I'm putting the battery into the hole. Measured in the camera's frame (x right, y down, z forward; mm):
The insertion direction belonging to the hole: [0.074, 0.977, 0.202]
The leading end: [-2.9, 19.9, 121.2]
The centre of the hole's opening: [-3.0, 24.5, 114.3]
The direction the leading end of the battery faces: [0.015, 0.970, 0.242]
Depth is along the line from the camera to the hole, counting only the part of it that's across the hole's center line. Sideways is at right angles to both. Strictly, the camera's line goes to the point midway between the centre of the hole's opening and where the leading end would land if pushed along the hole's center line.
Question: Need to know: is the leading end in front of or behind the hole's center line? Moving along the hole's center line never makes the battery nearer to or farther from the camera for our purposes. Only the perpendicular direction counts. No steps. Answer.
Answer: behind
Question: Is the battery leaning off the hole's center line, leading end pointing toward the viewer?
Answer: no
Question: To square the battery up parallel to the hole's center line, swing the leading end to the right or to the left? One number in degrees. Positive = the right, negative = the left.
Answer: 3
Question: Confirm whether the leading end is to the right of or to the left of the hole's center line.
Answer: right
